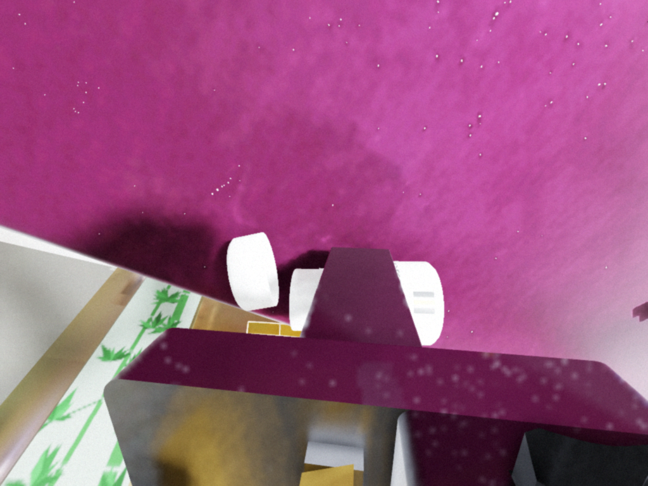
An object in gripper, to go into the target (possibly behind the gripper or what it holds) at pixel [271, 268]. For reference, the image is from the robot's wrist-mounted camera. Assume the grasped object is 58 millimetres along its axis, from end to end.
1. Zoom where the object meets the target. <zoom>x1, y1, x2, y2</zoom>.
<zoom>200, 200, 470, 470</zoom>
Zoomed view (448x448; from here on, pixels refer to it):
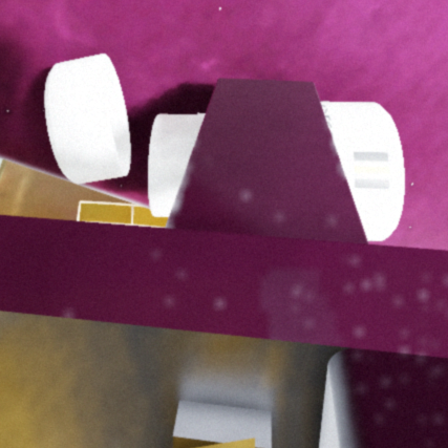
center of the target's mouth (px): (118, 113)
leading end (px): (156, 164)
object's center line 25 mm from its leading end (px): (253, 166)
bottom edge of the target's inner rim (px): (126, 166)
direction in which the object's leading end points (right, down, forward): [-1.00, -0.01, 0.05]
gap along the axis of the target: 6.8 mm
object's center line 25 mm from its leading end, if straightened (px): (250, 145)
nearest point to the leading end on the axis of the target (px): (144, 108)
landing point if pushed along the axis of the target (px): (130, 169)
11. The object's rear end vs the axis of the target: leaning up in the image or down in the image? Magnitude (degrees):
12.0° down
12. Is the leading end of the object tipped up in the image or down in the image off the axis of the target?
up
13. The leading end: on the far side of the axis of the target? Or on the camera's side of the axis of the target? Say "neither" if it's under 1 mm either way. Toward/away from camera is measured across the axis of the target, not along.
far side
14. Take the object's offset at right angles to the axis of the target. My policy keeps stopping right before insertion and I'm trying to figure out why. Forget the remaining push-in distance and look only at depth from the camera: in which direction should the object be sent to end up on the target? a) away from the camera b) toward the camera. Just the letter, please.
b
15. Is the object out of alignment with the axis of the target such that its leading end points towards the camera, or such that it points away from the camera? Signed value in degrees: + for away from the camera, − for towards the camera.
3.6
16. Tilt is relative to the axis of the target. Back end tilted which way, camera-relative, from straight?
Toward the camera.
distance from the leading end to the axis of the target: 15.3 mm
